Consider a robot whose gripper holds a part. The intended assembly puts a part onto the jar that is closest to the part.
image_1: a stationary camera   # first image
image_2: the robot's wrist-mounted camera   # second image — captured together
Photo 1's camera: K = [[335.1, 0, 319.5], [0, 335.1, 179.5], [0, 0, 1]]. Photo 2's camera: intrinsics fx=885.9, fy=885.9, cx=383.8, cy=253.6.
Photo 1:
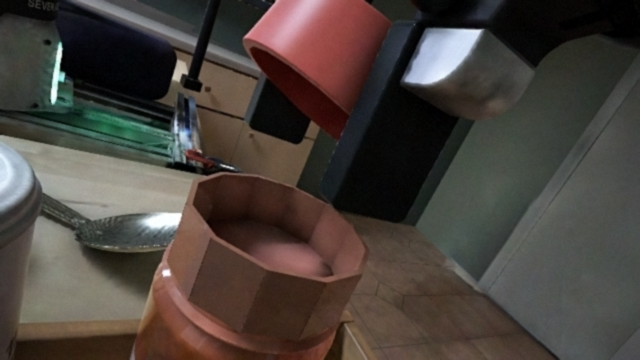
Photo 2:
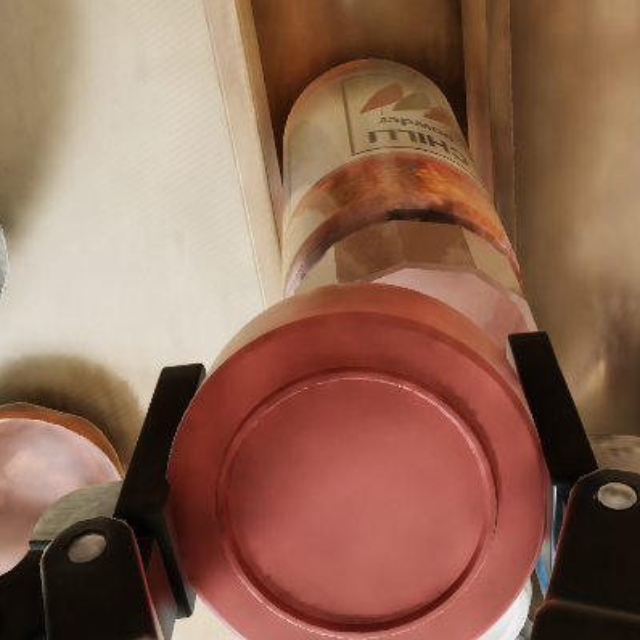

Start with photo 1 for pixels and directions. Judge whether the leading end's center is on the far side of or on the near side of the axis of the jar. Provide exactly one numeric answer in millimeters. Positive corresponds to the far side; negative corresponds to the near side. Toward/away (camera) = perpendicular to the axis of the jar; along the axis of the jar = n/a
13.6

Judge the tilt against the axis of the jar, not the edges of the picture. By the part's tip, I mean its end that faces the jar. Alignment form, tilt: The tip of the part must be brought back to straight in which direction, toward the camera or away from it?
The tip must be brought back 15° away from the camera.

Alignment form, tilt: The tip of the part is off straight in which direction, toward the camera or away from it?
The tip is off straight by 15° toward the camera.

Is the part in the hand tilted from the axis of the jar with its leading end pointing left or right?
Left

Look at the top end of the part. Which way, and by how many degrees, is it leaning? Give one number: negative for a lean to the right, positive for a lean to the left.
-17°

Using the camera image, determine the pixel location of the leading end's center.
(322, 115)

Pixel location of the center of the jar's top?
(284, 216)

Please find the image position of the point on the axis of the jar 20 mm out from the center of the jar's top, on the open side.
(313, 148)

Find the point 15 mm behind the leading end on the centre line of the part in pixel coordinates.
(357, 74)

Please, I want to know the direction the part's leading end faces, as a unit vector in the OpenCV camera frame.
[-0.64, 0.77, 0.01]

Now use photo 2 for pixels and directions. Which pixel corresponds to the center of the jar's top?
(418, 371)

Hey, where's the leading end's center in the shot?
(361, 452)

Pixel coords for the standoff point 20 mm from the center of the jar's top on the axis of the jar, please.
(433, 442)

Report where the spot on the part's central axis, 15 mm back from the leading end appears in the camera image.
(358, 489)

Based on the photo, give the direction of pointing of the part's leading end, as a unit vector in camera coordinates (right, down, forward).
[0.01, -0.14, 0.99]

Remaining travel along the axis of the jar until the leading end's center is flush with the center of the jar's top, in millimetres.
26.6 mm

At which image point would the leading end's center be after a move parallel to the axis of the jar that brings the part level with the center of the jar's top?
(351, 355)

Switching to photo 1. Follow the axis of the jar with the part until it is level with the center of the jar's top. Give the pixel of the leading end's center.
(287, 197)
